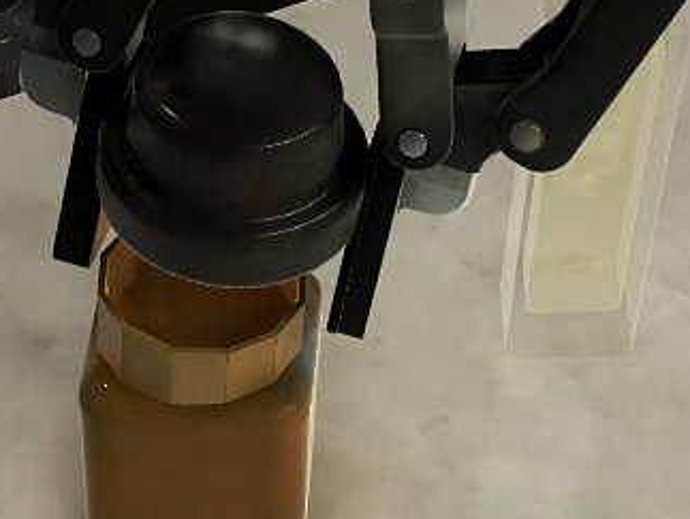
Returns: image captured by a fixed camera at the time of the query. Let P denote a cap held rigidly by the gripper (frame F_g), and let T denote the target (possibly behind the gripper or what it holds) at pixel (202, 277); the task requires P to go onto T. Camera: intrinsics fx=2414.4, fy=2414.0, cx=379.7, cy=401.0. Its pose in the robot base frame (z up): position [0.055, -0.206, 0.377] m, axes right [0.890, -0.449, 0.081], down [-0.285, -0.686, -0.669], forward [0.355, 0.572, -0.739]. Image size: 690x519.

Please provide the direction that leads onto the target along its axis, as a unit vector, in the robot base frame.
[0.00, 0.00, -1.00]
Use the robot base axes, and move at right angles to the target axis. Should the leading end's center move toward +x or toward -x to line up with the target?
-x
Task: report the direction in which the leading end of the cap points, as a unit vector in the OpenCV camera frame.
[-0.09, 0.57, 0.82]
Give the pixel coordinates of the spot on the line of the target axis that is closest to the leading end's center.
[206, 180]
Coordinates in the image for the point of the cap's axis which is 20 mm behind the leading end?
[235, 121]
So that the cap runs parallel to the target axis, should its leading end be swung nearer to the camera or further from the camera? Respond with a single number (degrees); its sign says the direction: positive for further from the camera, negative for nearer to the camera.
-7
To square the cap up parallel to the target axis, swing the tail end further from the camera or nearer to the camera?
further
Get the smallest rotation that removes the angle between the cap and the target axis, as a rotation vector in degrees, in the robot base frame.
[-7, 3, 0]
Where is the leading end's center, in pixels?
[231, 196]
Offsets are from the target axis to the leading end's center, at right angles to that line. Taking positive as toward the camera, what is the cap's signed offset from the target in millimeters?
+4 mm
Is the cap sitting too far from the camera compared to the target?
No
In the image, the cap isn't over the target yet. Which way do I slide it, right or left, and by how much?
Left, 4 mm
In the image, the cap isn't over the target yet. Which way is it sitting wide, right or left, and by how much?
Right, 4 mm
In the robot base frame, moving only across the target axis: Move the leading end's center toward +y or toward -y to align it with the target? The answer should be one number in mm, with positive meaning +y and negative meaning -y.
5
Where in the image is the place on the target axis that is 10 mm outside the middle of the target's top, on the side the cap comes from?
[204, 238]
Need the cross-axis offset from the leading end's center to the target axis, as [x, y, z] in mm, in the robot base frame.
[-2.3, 5.4, 0.0]
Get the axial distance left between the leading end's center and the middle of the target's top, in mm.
24 mm
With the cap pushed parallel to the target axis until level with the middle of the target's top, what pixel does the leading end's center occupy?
[226, 293]
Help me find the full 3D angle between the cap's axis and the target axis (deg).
7 deg
